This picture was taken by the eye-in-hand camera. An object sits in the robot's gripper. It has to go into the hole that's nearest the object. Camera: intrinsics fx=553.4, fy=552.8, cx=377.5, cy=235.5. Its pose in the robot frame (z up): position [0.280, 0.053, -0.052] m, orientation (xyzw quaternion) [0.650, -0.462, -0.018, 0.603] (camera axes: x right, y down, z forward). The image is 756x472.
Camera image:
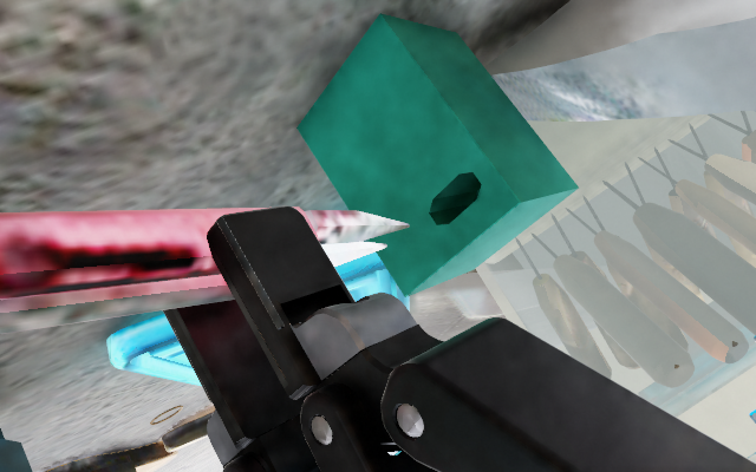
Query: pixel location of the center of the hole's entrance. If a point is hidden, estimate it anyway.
(454, 199)
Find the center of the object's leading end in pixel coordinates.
(397, 235)
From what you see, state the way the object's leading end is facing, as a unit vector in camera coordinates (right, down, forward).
[0.67, -0.05, 0.74]
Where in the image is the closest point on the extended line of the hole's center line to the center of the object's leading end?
(407, 208)
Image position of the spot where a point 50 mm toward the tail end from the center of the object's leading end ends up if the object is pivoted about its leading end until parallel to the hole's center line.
(266, 269)
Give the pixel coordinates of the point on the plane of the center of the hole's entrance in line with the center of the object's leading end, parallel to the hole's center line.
(443, 223)
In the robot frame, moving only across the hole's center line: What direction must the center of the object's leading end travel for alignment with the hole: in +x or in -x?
+x
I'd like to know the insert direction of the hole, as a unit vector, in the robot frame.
[0.00, -1.00, 0.00]
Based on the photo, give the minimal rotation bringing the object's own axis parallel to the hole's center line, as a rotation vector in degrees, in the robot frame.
[7, 0, 1]
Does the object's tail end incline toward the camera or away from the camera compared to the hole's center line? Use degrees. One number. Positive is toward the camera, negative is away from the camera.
-2
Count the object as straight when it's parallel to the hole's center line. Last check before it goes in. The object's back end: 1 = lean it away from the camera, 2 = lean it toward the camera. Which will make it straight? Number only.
2
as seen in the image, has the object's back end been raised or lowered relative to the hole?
it's been raised.
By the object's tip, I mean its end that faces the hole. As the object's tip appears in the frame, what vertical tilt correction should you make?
Tip tilted up
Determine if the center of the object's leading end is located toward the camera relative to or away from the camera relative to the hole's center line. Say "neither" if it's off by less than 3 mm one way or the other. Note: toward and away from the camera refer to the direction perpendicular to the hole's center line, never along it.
Away
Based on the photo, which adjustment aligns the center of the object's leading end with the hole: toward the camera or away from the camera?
Toward
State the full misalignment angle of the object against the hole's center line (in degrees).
7°
